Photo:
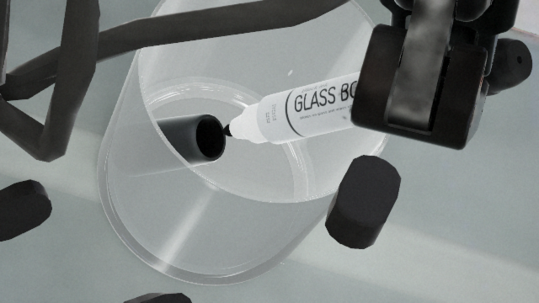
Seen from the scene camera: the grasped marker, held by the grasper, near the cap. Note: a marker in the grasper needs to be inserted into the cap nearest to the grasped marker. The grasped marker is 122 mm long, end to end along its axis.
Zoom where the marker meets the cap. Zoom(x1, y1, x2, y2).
zoom(160, 80, 300, 220)
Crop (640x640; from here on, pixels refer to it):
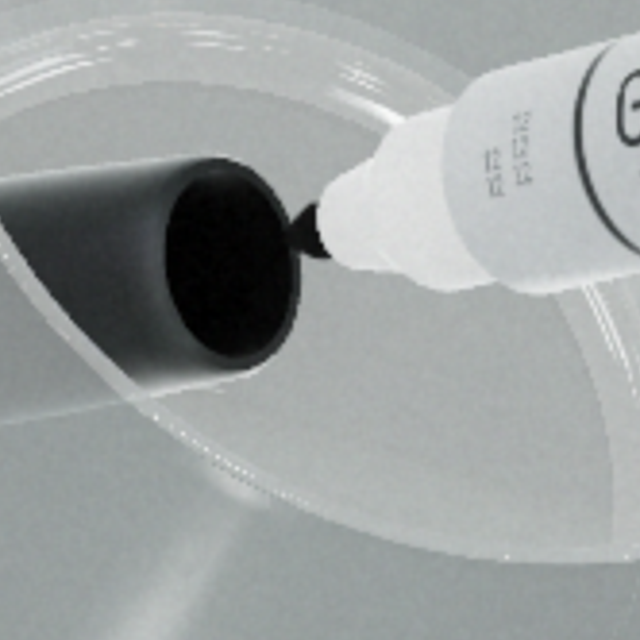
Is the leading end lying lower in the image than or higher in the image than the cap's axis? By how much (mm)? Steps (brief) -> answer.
Leading end at (289, 238), cap at (228, 264)
Gap along the axis ≈ 7.2 mm
Pushed straight in, it lands at (214, 250)
Its miss has a component of 15.9 px up in the image
Scale that way ≈ 14.07 px/mm
Offset = 15.9 / 14.07 = 1.1 mm
Final answer: 1.1 mm higher
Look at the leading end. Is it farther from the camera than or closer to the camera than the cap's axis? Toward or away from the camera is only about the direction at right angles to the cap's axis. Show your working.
Leading end at (289, 238), cap at (228, 264)
Gap along the axis ≈ 7.2 mm
Pushed straight in, it lands at (214, 250)
Its miss has a component of 11.5 px closer to the camera
Scale that way ≈ 9.46 px/mm
Offset = 11.5 / 9.46 = 1.2 mm
Final answer: Closer
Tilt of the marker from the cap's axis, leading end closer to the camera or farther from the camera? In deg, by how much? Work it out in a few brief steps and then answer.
If it were straight, the marker would be seen about 48° from end-on
It's seen about 43° from end-on
Its rear end leans 48 - 43 = 5° closer to the camera, so its leading end points farther from the camera
Final answer: 5 degrees farther
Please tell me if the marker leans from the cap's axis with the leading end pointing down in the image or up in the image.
Down
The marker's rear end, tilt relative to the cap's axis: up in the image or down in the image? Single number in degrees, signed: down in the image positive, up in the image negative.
-3
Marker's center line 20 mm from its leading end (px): (483, 191)
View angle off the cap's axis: 48 degrees
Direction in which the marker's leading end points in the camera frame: [-0.68, 0.15, 0.71]
